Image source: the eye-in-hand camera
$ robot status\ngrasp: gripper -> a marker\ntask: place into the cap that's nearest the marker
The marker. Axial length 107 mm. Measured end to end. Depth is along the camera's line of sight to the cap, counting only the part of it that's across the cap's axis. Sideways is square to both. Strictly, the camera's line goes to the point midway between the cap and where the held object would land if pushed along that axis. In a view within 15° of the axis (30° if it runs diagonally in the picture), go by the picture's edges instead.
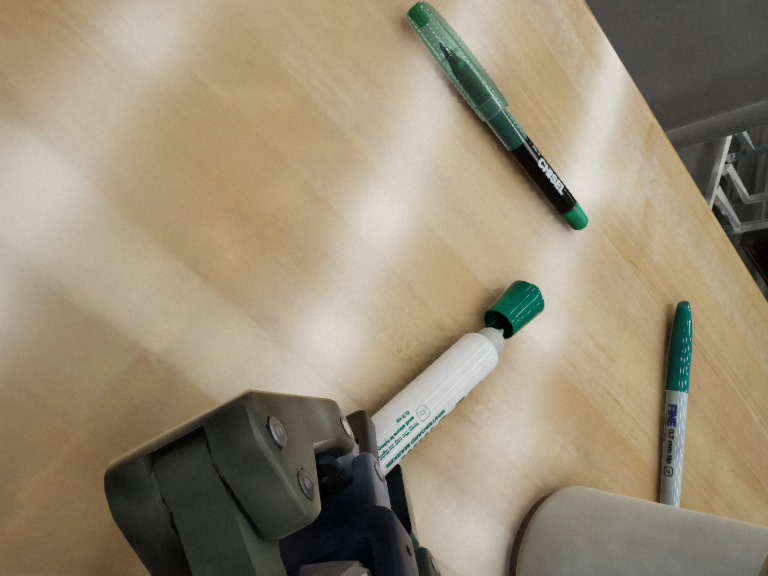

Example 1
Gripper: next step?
Shift the marker 0.0028 m toward the top of the picture. Then slide it straight in.
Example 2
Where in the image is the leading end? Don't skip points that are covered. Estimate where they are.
(502, 329)
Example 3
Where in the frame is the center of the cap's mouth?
(498, 324)
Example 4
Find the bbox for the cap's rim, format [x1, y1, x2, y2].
[484, 310, 512, 338]
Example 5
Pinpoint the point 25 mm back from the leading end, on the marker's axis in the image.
(466, 363)
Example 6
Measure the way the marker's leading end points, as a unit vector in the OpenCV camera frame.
[0.68, -0.49, 0.54]
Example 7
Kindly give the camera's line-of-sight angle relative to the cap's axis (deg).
51.6
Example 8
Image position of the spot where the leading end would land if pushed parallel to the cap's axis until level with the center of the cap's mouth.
(503, 329)
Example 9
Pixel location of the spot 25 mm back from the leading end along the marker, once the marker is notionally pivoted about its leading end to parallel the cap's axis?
(467, 364)
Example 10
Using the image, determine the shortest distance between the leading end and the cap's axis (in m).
0.0028
